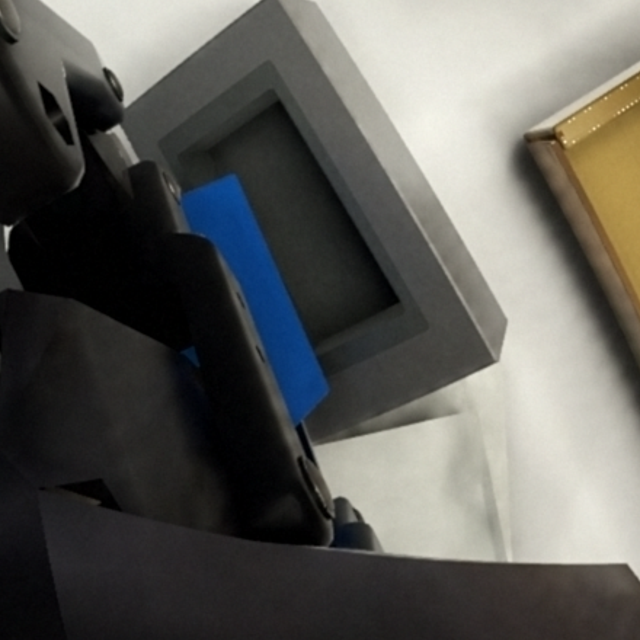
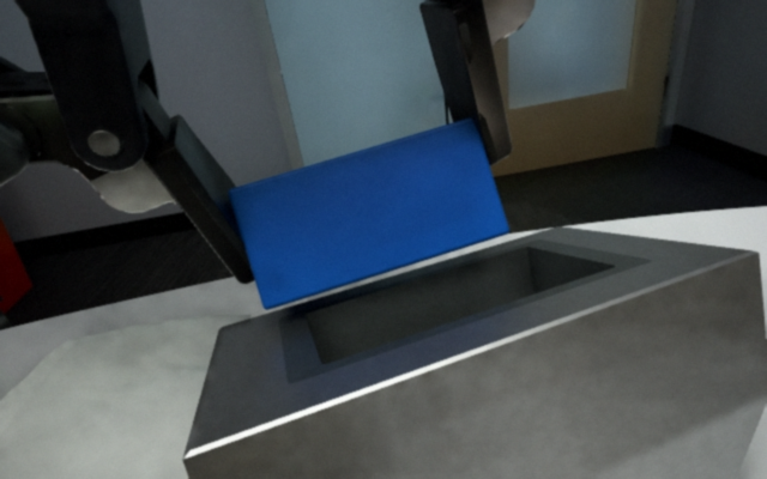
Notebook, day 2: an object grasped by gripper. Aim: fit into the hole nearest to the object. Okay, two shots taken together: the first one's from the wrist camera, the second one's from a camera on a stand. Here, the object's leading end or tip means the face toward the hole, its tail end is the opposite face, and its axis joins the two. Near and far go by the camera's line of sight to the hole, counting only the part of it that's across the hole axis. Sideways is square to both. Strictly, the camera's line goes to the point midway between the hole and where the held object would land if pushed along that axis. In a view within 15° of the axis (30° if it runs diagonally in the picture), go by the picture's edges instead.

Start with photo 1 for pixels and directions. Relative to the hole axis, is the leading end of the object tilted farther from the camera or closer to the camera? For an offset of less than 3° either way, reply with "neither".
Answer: Closer

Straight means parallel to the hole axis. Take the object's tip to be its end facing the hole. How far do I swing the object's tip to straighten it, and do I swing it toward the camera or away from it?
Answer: 10.6°, away from the camera

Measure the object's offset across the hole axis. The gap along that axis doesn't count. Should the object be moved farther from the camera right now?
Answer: No

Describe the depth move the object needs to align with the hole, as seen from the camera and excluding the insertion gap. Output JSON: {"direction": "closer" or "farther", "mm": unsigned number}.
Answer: {"direction": "closer", "mm": 17.8}

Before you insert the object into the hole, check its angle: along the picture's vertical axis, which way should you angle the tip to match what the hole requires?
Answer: Down

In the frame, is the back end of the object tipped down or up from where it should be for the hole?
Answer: down

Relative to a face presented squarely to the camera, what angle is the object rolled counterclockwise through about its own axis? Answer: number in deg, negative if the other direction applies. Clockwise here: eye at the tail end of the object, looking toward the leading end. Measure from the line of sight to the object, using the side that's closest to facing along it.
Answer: -14.9

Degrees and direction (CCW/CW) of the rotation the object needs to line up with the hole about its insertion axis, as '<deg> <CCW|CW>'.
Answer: 9.9 CCW

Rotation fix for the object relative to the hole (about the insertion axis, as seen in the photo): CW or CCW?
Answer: CCW

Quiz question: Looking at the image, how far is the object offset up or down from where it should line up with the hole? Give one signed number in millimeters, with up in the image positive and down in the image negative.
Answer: -8.3 mm

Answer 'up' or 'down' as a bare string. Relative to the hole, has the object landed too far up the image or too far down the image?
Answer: down
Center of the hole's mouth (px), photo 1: [285, 231]
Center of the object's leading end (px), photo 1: [241, 296]
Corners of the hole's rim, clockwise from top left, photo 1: [175, 156], [272, 86], [406, 312], [297, 365]
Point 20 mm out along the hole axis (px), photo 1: [251, 249]
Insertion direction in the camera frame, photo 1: [0.42, -0.11, 0.90]
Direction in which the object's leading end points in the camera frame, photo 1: [0.53, -0.23, 0.81]
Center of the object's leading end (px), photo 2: [386, 268]
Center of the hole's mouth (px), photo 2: [447, 292]
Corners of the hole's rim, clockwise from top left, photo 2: [303, 314], [526, 246], [618, 266], [322, 365]
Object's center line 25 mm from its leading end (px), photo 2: [357, 176]
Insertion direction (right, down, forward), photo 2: [0.22, 0.96, 0.17]
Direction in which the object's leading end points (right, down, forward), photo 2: [0.30, 0.95, 0.00]
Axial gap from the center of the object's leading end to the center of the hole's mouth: 4.9 mm
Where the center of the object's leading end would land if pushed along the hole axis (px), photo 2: [390, 286]
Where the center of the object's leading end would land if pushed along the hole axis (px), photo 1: [249, 291]
